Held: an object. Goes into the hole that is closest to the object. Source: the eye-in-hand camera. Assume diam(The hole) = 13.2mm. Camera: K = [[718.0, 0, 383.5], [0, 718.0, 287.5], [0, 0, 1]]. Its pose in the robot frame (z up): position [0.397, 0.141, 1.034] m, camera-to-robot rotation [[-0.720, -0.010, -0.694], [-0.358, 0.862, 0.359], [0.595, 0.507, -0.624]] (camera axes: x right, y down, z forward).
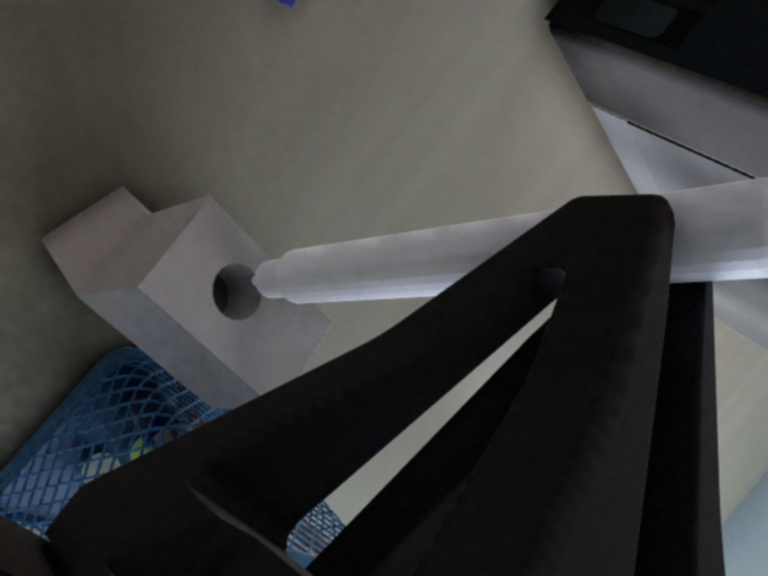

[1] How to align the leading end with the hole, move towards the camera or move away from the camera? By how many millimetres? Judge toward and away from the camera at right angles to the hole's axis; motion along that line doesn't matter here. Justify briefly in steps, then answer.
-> Leading end at x=254, y=281, hole at x=237, y=291
Gap along the axis ≈ 1.8 mm
Pushed straight in, it lands at x=249, y=281
Its miss has a component of 13.3 px away from the camera
Scale that way ≈ 3.63 px/mm
Offset = 13.3 / 3.63 = 3.7 mm
So: 3.7 mm towards

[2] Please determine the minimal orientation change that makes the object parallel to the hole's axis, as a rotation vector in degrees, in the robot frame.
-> [1, -2, -1]

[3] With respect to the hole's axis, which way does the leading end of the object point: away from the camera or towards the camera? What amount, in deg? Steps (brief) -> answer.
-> Leading end at x=254, y=281
50 mm back along its center line: x=399, y=266
If it were straight, that would be at x=406, y=259
The difference has a component of 7.8 px towards the camera
At about 3.79 px/mm, that's 7.8 / 3.79 = 2.1 mm
Its back end leans asin(2.1 / 50) = 2° that way, so its leading end points away from the camera
So: 2 degrees away

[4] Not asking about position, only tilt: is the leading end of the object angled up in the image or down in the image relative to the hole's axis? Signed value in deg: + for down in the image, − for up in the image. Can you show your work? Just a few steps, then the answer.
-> Leading end at x=254, y=281
50 mm back along its center line: x=399, y=266
If it were straight, that would be at x=406, y=259
The difference has a component of 5.6 px down in the image
At about 5.44 px/mm, that's 5.6 / 5.44 = 1.0 mm
Its back end leans asin(1.0 / 50) = 1° that way, so its leading end points up in the image
So: -1

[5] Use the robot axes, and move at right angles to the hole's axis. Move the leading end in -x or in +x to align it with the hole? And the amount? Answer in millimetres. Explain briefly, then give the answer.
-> Move down in the image ≈ 1.9 mm, along [-0.13, 0.82, 0.56]
Move away from the camera ≈ -3.7 mm, along [-0.99, -0.10, -0.07]
x: 1.9 × -0.13 + -3.7 × -0.99 = 3.4 mm
So: 3.4 mm +x

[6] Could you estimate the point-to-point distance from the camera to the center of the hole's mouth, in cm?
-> 17.1 cm

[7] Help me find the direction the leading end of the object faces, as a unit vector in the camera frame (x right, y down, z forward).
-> [-0.67, 0.05, 0.75]

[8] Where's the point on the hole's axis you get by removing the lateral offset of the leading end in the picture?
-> x=242, y=291
